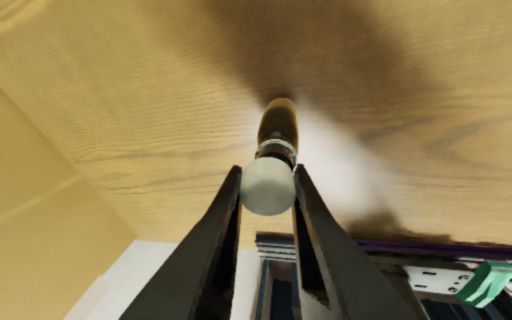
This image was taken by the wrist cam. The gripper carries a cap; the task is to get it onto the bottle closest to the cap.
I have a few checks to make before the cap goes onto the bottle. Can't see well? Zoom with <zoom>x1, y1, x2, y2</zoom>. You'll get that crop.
<zoom>230, 130, 330, 230</zoom>
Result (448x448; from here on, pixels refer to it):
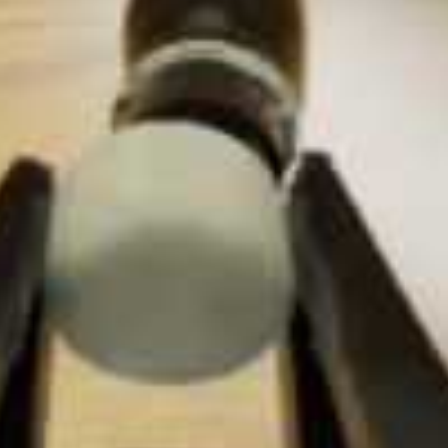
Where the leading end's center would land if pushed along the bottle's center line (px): (174, 179)
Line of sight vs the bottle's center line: 35 degrees
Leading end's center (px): (166, 216)
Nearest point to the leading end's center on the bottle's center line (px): (188, 215)
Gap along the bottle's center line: 8.6 mm
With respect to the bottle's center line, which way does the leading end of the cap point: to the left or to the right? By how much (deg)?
8 degrees left
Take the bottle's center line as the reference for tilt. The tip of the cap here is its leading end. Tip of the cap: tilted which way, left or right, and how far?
8° to the left
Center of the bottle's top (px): (194, 177)
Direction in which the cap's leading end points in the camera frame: [0.05, -0.54, 0.84]
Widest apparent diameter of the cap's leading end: 228 px
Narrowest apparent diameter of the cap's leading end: 177 px
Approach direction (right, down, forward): [0.20, -0.52, 0.83]
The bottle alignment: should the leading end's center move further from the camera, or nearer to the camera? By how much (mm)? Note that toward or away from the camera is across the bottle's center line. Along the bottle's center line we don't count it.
0.9 mm nearer
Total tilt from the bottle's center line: 8 degrees
